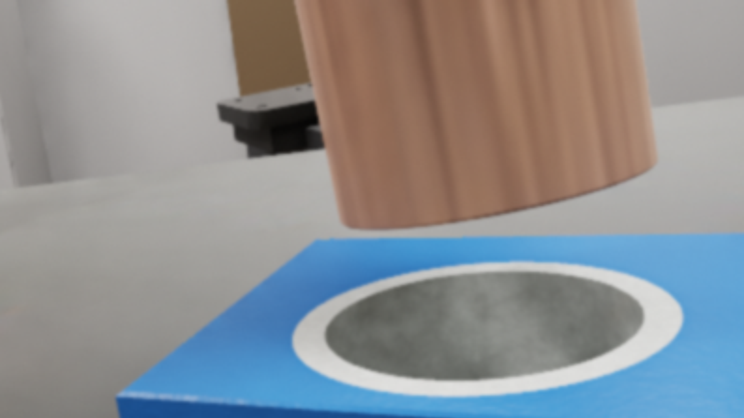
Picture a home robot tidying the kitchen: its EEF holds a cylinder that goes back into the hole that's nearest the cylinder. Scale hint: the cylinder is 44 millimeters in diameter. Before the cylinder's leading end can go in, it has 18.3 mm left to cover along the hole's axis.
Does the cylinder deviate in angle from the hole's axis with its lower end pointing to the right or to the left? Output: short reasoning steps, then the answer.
Lower end at [492, 191]
20 mm back along its center line: [468, 50]
If it were straight, that would be at [483, 48]
The difference has a component of 15.5 px to the left
At about 7.53 px/mm, that's 15.5 / 7.53 = 2.1 mm
Its top leans asin(2.1 / 20) = 6° that way, so its lower end points to the right
So: Right
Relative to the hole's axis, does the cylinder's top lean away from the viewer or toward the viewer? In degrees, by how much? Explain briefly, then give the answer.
Lower end at [492, 191]
20 mm back along its center line: [468, 50]
If it were straight, that would be at [483, 48]
The difference has a component of 1.7 px away from the viewer
At about 0.88 px/mm, that's 1.7 / 0.88 = 1.9 mm
Its top leans asin(1.9 / 20) = 5° that way, so its lower end points toward the viewer
So: Away, 5°
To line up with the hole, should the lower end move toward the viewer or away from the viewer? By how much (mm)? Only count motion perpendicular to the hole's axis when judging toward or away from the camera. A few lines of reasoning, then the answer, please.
Lower end at [492, 191], hole at [478, 319]
Gap along the axis ≈ 18.3 mm
Pushed straight in, it lands at [500, 311]
Its miss has a component of 6.1 px away from the viewer
Scale that way ≈ 2.31 px/mm
Offset = 6.1 / 2.31 = 2.6 mm
So: Toward, 2.6 mm
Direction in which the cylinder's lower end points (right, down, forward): [0.23, 0.95, 0.22]
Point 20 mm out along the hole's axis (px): [469, 186]
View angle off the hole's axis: 70°
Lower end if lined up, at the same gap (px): [470, 197]
